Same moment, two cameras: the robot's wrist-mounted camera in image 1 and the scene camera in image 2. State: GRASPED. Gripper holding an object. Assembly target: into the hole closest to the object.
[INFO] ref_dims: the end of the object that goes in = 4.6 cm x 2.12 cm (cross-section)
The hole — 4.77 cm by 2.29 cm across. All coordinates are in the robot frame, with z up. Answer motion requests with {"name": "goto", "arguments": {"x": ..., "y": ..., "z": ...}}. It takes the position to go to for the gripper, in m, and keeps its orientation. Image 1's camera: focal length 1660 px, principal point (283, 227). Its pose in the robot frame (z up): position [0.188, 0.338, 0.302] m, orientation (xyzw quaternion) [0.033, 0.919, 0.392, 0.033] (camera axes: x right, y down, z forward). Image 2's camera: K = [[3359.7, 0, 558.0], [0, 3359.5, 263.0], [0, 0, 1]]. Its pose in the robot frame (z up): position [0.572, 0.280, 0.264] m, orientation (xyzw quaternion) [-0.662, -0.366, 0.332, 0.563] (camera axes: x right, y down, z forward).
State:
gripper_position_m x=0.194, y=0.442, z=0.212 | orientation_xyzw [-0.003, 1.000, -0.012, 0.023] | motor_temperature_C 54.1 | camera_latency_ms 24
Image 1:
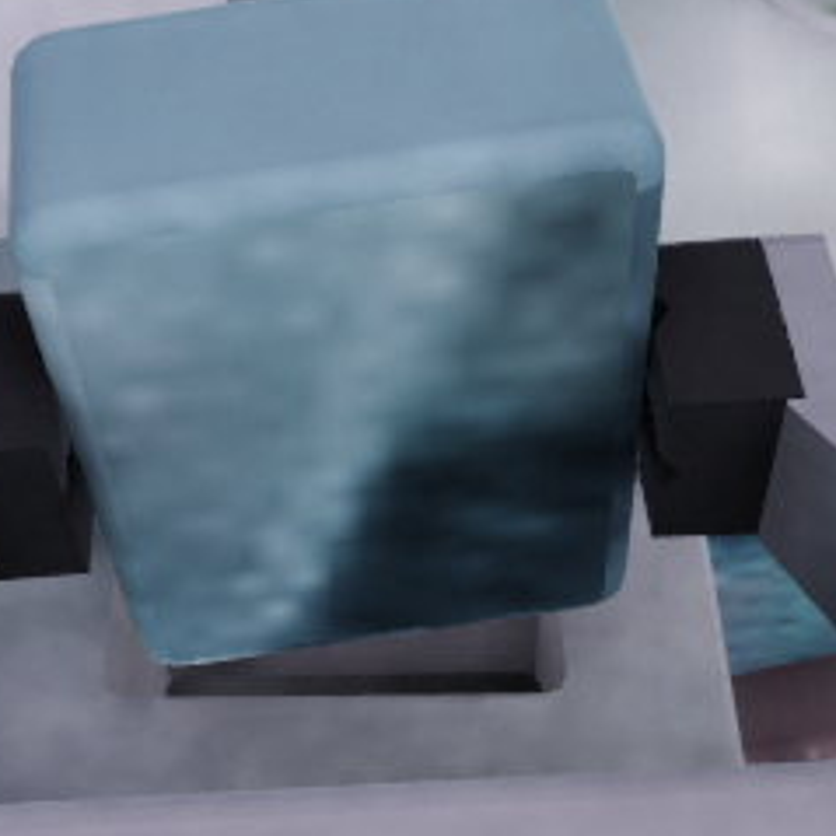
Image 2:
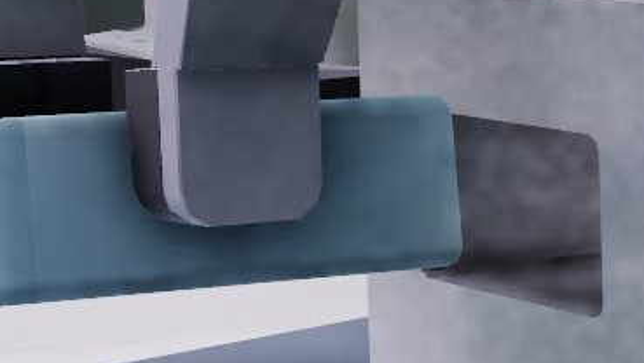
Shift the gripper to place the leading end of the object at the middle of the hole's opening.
{"name": "goto", "arguments": {"x": 0.199, "y": 0.457, "z": 0.208}}
